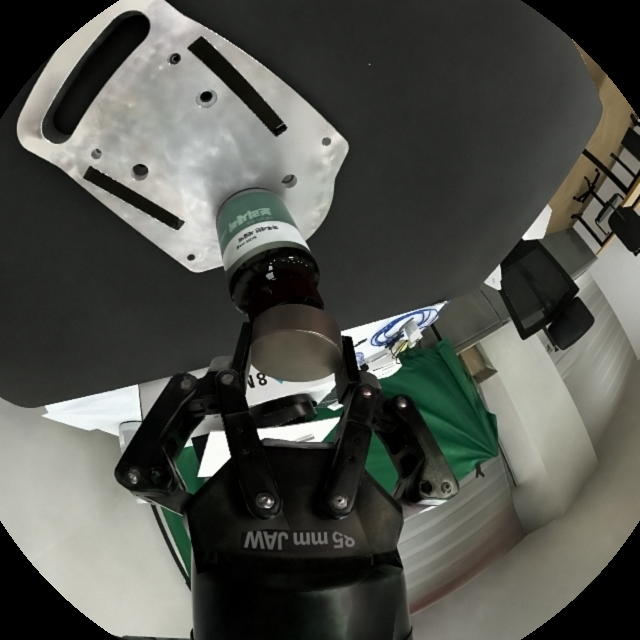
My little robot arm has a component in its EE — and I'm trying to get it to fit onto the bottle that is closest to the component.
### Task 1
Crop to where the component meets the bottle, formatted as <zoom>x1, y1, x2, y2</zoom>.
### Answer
<zoom>220, 240, 370, 390</zoom>
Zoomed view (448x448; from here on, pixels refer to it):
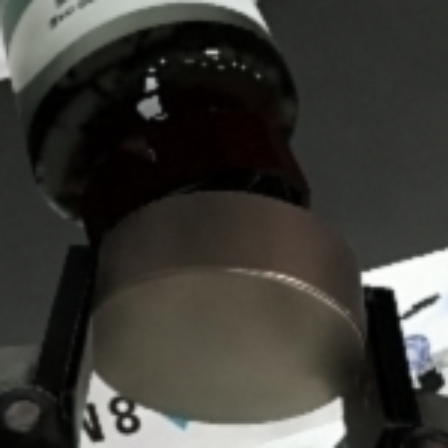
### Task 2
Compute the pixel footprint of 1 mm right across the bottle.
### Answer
4.7
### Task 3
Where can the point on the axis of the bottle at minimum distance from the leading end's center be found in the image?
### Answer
[225, 287]
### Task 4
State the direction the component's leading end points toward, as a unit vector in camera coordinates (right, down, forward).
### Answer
[-0.01, -0.75, 0.66]
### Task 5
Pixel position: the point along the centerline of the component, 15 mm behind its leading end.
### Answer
[224, 346]
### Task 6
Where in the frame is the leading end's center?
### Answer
[227, 284]
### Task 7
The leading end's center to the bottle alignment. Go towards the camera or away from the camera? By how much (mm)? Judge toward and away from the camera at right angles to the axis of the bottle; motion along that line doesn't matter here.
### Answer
Away, 0.7 mm
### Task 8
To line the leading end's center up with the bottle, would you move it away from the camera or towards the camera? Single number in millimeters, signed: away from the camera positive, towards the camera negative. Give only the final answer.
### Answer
0.7
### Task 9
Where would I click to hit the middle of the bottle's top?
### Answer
[206, 239]
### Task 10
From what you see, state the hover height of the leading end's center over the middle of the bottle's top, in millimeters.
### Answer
11.9 mm
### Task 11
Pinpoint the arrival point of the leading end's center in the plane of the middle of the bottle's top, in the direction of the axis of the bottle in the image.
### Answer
[209, 237]
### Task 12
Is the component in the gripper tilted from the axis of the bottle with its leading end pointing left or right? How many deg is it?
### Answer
Right, 20°
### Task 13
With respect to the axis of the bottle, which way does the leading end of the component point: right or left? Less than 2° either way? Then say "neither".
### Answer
Right
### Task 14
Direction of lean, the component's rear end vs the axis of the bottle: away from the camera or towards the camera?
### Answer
Towards
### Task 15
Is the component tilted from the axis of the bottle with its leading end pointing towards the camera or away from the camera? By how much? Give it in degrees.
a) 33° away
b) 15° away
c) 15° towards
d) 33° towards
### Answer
b
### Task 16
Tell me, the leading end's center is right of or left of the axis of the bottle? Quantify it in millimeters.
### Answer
Right, 0.7 mm
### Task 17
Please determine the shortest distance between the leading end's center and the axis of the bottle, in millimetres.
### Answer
1.0 mm
